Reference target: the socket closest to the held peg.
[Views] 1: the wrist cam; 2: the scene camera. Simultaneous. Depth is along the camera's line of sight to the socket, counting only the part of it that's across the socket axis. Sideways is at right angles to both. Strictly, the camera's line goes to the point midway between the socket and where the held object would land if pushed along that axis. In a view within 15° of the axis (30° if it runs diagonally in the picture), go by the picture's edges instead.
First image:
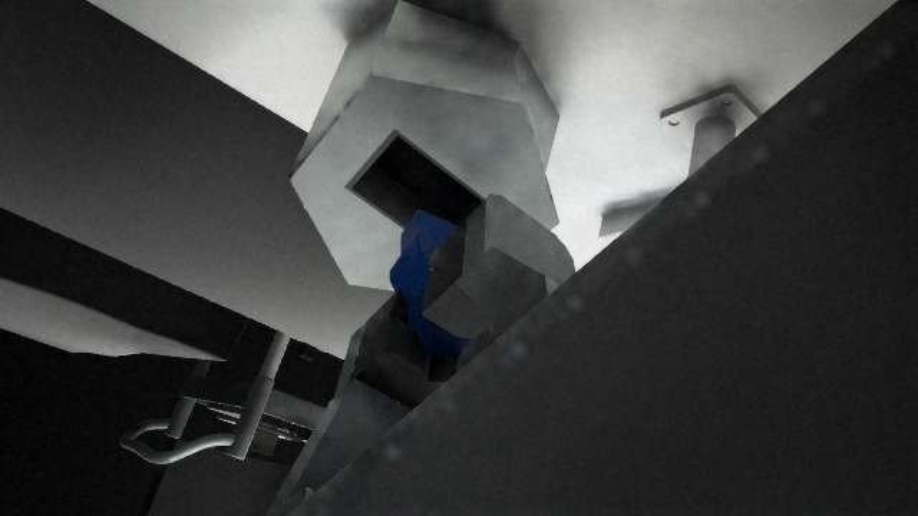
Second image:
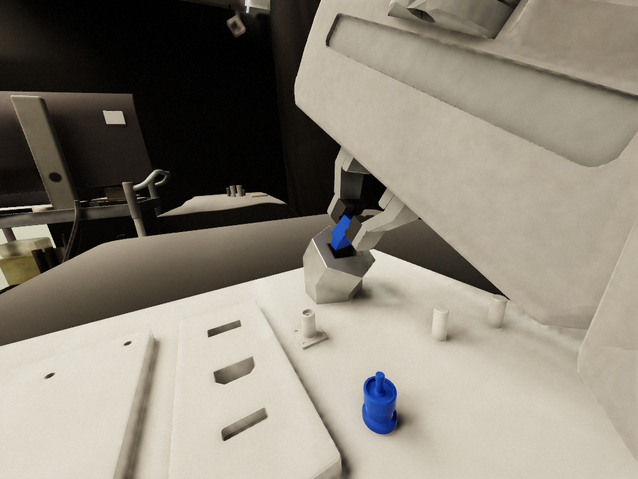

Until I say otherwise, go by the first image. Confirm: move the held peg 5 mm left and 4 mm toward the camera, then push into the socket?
No. Swing the held peg's back end 3.4° left and 6.6° toward the camera, pivoting on its leading end. Roll it 10.0° clockwise, as seen from its back end. Then make that move, and guide it straight in.

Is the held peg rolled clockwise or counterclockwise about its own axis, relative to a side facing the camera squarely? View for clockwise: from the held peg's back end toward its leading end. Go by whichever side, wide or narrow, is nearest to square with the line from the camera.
clockwise
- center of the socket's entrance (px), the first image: (427,202)
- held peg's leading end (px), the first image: (452,240)
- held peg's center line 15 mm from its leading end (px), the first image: (458,296)
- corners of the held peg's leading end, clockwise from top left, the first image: (418,208), (503,246), (484,269), (400,234)
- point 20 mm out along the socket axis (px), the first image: (424,261)
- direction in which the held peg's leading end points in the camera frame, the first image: [-0.07, -0.66, 0.75]
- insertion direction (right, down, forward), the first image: [-0.01, -0.57, 0.82]
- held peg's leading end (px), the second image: (342,243)
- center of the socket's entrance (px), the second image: (344,249)
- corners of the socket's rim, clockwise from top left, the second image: (326,243), (353,241), (362,255), (335,258)
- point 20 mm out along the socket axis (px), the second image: (356,231)
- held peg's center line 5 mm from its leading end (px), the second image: (344,238)
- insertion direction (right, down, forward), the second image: [-0.35, 0.67, 0.65]
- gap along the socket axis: 8 mm
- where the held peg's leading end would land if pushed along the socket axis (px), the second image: (338,250)
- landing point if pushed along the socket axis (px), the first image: (452,219)

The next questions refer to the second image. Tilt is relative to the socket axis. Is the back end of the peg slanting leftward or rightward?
It slants leftward.

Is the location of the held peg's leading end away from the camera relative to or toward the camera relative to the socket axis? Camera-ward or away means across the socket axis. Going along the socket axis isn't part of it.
toward

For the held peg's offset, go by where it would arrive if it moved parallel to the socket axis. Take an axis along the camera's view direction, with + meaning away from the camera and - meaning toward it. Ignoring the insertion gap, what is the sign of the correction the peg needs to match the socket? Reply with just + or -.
+
